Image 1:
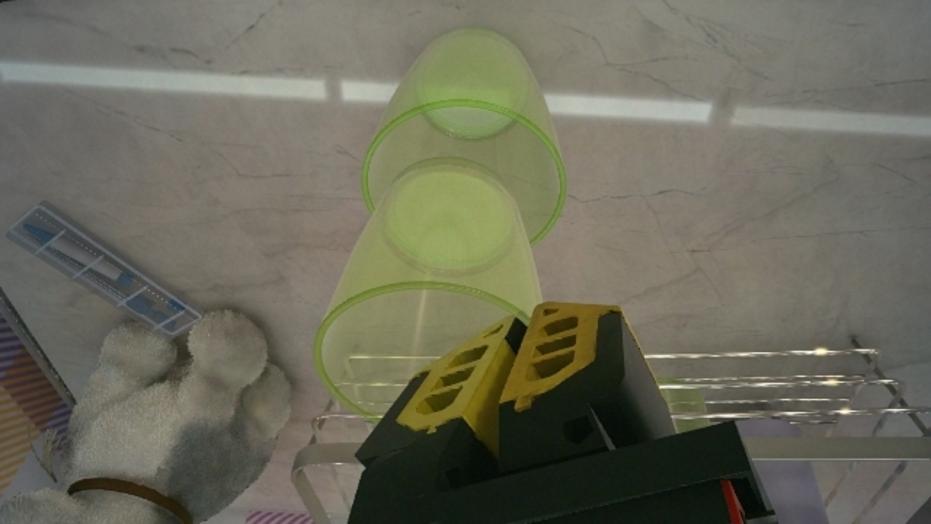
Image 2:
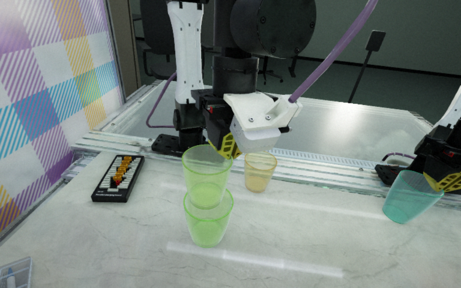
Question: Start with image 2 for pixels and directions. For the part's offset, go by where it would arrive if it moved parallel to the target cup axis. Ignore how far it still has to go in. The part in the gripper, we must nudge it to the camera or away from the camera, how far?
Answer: Away from the camera, 2 mm.
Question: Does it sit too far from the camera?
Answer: No.
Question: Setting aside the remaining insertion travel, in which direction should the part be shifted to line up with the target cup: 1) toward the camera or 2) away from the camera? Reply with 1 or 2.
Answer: 2
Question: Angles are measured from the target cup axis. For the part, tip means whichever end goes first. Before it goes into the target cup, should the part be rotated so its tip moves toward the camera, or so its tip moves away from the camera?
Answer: It should be rotated so its tip moves away from the camera.
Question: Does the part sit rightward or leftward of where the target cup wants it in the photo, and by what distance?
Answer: Leftward, 5 mm
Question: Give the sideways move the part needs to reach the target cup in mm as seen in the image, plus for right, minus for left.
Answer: +5 mm
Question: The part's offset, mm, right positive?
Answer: -5 mm
